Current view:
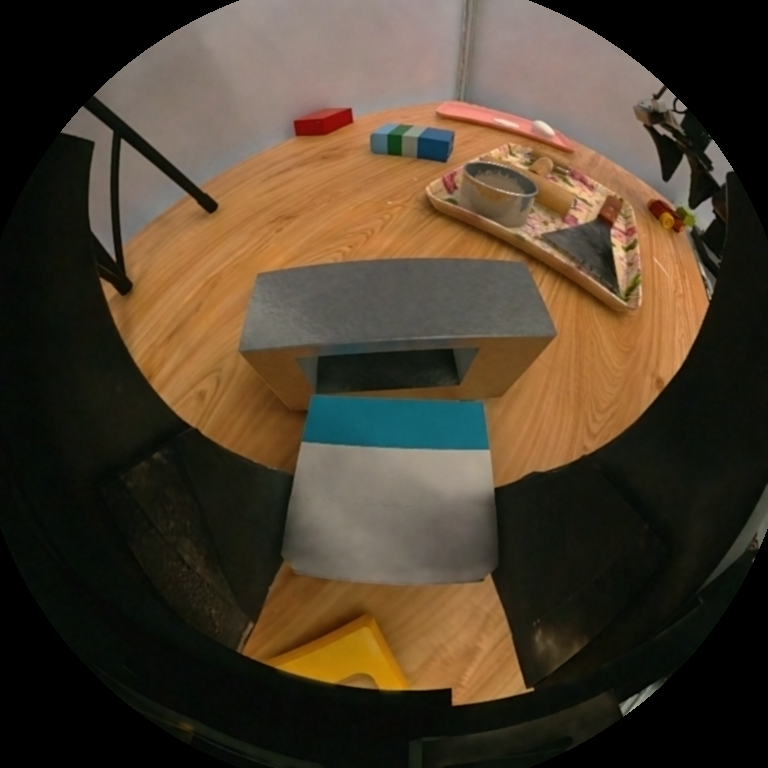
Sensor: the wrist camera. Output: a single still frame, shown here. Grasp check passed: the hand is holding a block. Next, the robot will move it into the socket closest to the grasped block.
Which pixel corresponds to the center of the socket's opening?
x=388, y=373
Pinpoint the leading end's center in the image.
x=396, y=420
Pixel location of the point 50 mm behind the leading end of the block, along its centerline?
x=390, y=547
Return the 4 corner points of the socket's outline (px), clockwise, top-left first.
x=294, y=358, x=480, y=347, x=459, y=385, x=316, y=394
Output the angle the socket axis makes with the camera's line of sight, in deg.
64 degrees
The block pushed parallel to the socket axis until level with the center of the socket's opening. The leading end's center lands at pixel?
x=393, y=383
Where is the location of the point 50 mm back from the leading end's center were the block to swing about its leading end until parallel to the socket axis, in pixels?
x=405, y=545
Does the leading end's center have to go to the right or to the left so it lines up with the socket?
Left
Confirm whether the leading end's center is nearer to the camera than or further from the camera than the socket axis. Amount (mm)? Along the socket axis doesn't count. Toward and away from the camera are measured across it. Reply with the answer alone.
Further, 11 mm
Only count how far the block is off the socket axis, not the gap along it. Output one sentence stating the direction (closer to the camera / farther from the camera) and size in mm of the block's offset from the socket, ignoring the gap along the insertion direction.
The block is 11 mm farther from the camera.
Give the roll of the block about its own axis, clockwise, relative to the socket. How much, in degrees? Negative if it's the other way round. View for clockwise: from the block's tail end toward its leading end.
0
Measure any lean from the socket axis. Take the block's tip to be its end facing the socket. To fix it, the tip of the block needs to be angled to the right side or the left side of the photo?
It needs to be angled to the left side.
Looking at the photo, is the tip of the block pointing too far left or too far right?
It's pointing too far right.
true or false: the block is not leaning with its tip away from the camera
false
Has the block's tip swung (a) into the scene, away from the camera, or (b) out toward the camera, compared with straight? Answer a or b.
a
